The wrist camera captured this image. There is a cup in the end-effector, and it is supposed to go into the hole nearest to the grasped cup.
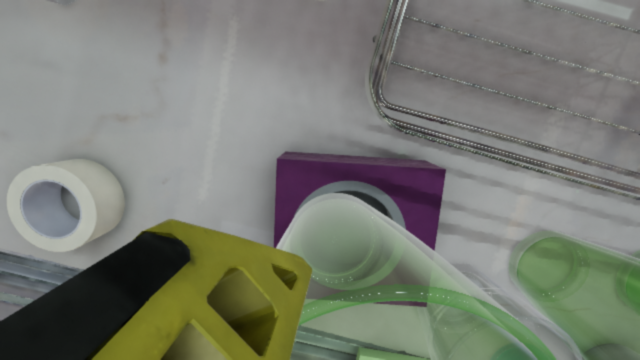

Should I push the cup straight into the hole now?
No. Swing the cup's back end 3° left, pivoting on its leading end. Move the cup 8.4 mm right and 6.5 mm away from the camera. Then guide it straight in.
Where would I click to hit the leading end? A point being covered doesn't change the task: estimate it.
(335, 237)
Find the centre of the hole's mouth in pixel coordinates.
(347, 237)
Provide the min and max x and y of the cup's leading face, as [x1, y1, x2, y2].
[288, 192, 381, 281]
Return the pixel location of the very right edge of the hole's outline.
(396, 231)
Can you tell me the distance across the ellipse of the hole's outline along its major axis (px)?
96 px
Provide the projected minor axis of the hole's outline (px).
90 px
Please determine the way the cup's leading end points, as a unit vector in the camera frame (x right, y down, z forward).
[-0.03, -0.17, 0.98]
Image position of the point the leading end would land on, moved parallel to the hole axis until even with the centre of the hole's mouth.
(334, 229)
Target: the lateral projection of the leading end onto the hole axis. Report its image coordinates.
(349, 245)
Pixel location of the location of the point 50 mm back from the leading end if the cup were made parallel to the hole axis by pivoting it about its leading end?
(337, 276)
